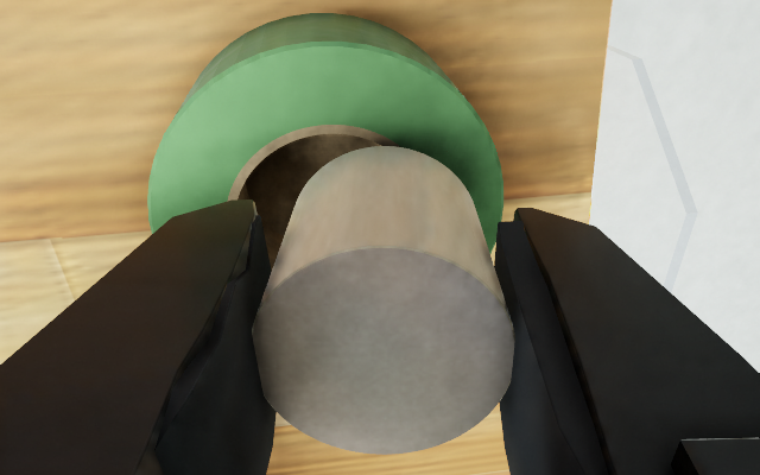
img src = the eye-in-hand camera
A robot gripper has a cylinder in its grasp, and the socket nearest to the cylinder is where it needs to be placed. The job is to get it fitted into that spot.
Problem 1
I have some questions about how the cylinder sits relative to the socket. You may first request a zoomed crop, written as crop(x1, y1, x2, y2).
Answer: crop(170, 0, 620, 450)
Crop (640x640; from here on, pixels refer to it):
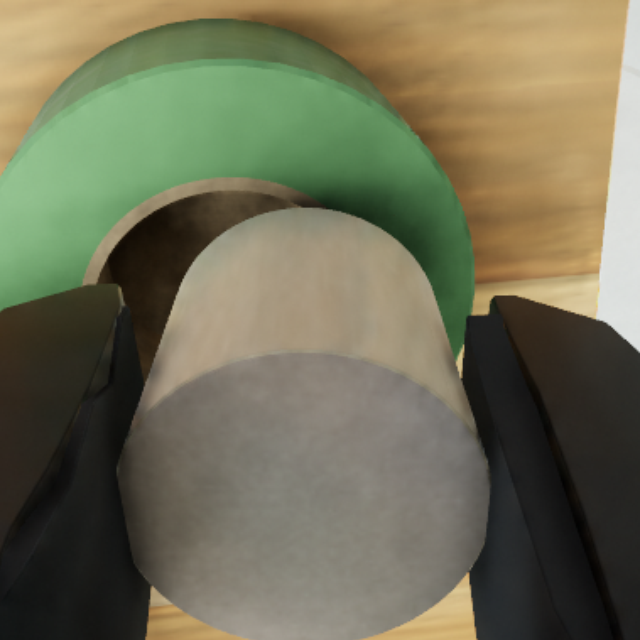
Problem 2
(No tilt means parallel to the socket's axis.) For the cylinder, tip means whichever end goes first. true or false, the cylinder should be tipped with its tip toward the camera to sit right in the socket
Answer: true
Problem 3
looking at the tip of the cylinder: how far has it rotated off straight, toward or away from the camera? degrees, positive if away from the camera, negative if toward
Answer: +4°
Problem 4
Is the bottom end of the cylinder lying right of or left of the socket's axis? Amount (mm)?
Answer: 8 mm right
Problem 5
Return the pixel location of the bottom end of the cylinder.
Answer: (305,333)
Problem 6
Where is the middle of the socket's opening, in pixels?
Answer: (232,319)
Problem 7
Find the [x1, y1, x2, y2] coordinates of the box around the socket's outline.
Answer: [93, 190, 365, 427]
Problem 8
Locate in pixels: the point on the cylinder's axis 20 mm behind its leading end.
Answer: (303,438)
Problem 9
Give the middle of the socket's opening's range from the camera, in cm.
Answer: 9.2 cm
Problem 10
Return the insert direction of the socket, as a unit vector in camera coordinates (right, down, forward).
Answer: [-0.12, -0.51, 0.85]
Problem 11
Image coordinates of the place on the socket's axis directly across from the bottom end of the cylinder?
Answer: (234,340)
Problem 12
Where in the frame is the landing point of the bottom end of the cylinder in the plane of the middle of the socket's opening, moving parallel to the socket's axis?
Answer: (300,312)
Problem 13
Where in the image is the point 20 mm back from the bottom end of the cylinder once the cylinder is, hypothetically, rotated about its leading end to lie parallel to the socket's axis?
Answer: (333,447)
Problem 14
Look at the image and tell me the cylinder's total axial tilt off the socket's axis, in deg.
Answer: 8
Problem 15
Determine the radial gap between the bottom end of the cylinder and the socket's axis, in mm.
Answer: 8
